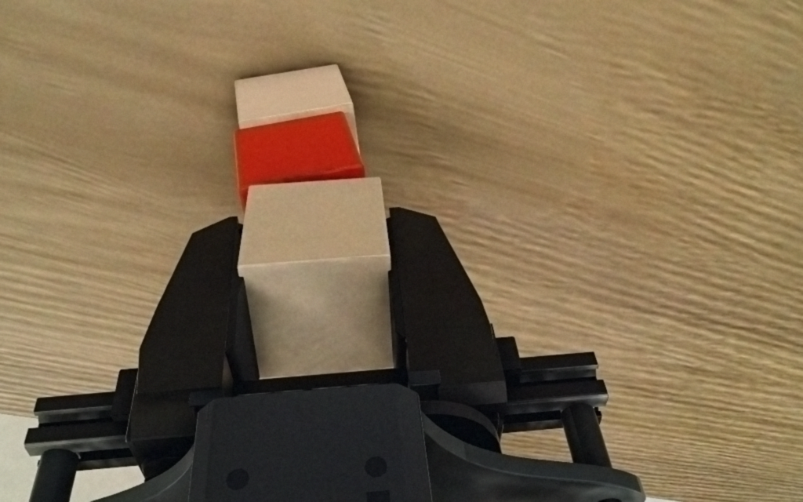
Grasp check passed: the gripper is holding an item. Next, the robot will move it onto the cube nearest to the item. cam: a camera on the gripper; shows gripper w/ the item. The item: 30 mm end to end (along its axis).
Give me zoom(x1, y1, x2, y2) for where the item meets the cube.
zoom(200, 70, 520, 390)
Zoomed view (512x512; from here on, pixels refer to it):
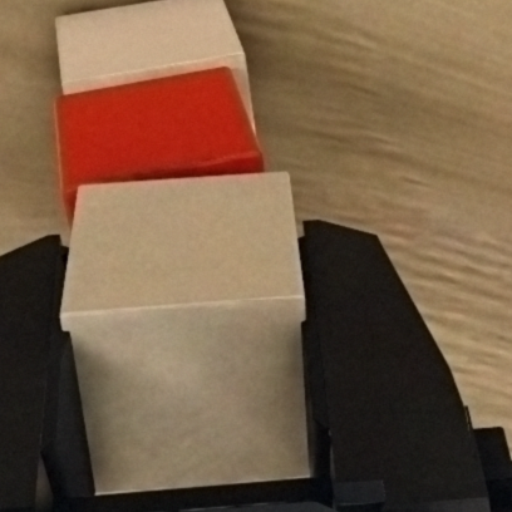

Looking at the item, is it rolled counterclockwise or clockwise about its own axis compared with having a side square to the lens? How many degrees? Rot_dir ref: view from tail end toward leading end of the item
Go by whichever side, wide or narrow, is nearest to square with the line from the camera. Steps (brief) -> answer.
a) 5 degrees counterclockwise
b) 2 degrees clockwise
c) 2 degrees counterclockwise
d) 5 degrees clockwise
Across its leading end, its midline runs from [92, 271] to [293, 257]
Square to the camera, that would run from [91, 264] to [293, 264]
So it's rolled about 5° counterclockwise
So: a

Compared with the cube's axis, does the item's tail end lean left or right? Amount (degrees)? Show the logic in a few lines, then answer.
Leading end at [193, 264]
30 mm back along its center line: [193, 400]
If it were straight, that would be at [222, 397]
The difference has a component of 28.5 px left
At about 8.03 px/mm, that's 28.5 / 8.03 = 3.5 mm
Its tail end leans asin(3.5 / 30) = 7° that way, so its leading end points right
So: Left, 7 degrees

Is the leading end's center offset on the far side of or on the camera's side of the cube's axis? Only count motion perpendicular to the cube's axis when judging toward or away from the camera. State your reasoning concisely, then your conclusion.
Leading end at [193, 264], cube at [177, 252]
Gap along the axis ≈ 6.2 mm
Pushed straight on, it lands at [188, 241]
Its miss has a component of 8.4 px towards the camera
Scale that way ≈ 5.58 px/mm
Offset = 8.4 / 5.58 = 1.5 mm
So: Camera's side

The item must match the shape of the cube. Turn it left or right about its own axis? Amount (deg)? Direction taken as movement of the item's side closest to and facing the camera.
Left, 4 degrees

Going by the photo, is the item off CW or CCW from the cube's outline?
It's off 4° CW.
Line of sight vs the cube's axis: 34 degrees
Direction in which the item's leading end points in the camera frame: [-0.09, -0.58, 0.81]
